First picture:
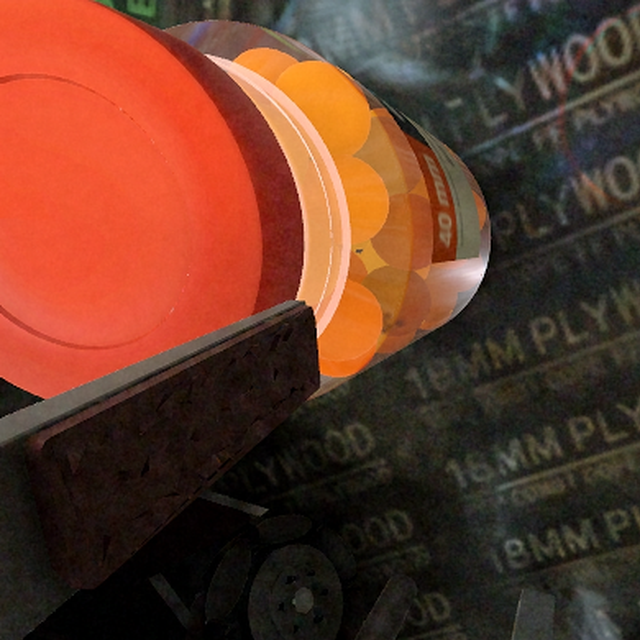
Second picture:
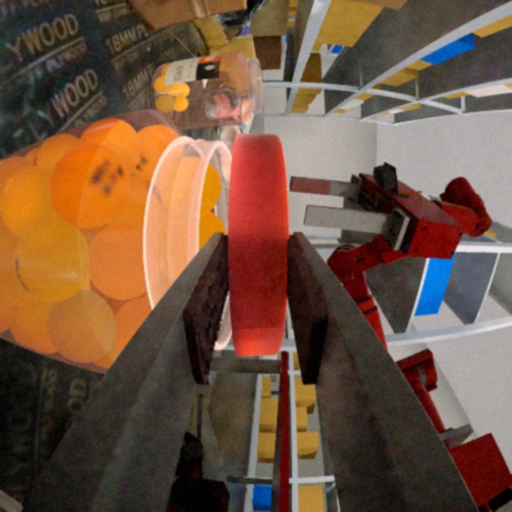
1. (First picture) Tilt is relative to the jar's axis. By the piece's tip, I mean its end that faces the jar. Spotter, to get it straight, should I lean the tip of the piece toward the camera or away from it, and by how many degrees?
Toward the camera, 3.7°

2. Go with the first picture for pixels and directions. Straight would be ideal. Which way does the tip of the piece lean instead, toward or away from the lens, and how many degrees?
Away from the lens, 3.7°

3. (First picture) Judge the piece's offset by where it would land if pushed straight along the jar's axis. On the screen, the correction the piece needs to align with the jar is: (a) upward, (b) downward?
(b) downward

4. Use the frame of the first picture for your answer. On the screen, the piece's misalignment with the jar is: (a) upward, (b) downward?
(a) upward

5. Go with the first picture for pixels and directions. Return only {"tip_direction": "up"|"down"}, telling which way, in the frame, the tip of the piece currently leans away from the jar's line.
{"tip_direction": "up"}

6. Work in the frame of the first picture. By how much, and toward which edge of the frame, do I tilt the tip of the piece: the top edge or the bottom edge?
2.4° toward the bottom edge

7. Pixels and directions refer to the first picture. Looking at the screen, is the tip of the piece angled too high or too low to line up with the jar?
Too high

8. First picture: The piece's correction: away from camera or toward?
Toward the camera.

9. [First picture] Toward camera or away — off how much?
1.8 mm away from the camera.
